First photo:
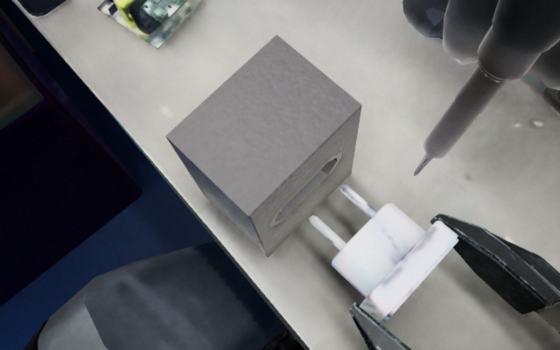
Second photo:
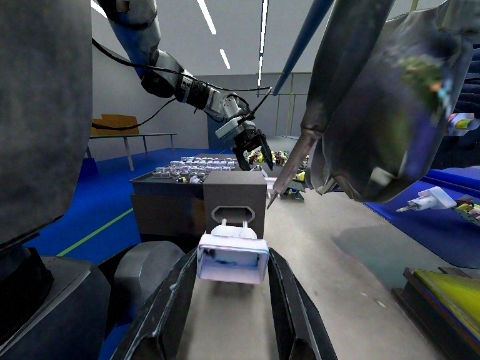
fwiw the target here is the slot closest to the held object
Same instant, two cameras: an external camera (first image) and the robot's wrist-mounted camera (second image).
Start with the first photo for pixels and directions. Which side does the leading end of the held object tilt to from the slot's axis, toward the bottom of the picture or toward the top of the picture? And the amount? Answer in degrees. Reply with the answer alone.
0°

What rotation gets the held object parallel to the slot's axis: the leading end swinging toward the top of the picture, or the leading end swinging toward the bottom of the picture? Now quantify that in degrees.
0°

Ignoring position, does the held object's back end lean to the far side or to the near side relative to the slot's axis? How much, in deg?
0°

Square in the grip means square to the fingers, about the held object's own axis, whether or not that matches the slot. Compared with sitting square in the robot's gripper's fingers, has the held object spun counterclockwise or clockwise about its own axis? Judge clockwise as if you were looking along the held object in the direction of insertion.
Clockwise

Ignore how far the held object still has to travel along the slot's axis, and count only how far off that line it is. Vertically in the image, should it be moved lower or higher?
Lower

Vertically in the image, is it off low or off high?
High
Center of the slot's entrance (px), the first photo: [306, 190]
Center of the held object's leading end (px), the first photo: [326, 201]
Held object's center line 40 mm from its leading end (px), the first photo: [401, 269]
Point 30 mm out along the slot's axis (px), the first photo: [360, 239]
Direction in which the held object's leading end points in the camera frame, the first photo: [-0.71, -0.65, 0.27]
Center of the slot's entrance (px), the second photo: [233, 214]
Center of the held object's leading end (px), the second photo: [234, 220]
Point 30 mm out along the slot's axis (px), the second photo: [231, 235]
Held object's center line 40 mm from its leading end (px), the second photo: [232, 255]
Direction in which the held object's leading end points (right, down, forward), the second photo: [0.00, -0.32, 0.95]
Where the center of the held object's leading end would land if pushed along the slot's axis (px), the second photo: [235, 214]
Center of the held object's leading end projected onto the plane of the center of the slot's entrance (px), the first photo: [309, 186]

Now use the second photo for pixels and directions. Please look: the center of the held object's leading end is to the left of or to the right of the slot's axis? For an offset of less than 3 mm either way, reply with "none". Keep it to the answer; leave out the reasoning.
none
